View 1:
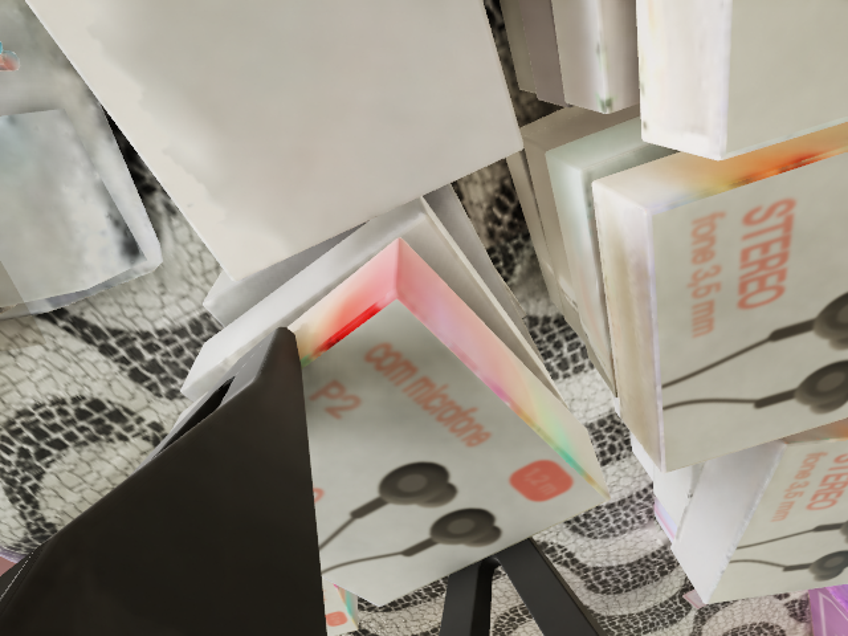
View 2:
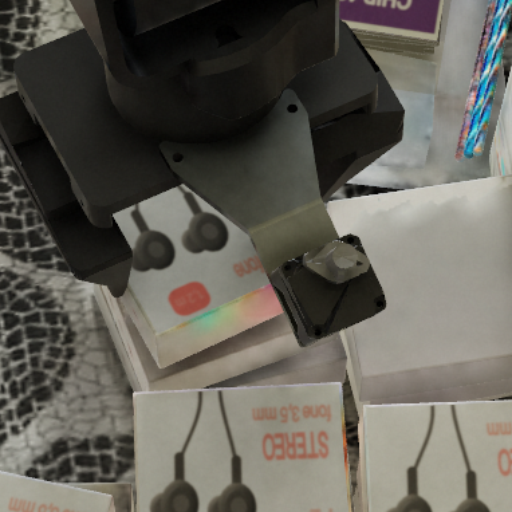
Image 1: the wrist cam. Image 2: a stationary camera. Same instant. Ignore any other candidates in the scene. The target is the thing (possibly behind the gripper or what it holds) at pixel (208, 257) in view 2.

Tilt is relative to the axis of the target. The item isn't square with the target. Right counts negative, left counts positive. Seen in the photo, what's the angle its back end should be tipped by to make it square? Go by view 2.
-3°
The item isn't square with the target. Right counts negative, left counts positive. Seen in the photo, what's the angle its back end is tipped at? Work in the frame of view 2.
3°
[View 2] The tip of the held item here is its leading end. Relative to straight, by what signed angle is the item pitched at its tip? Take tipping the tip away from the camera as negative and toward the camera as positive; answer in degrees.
+7°
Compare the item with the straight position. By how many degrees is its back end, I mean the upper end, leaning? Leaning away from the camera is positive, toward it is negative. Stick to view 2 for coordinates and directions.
+7°
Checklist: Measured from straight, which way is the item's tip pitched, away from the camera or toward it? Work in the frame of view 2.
The tip is pitched 7° toward the camera.
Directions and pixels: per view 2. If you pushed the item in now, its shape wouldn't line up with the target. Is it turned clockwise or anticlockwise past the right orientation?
It's turned anticlockwise past it.
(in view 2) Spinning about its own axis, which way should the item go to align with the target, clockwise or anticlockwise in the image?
It should go clockwise.
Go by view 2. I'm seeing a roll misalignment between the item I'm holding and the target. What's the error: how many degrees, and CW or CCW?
6° CCW
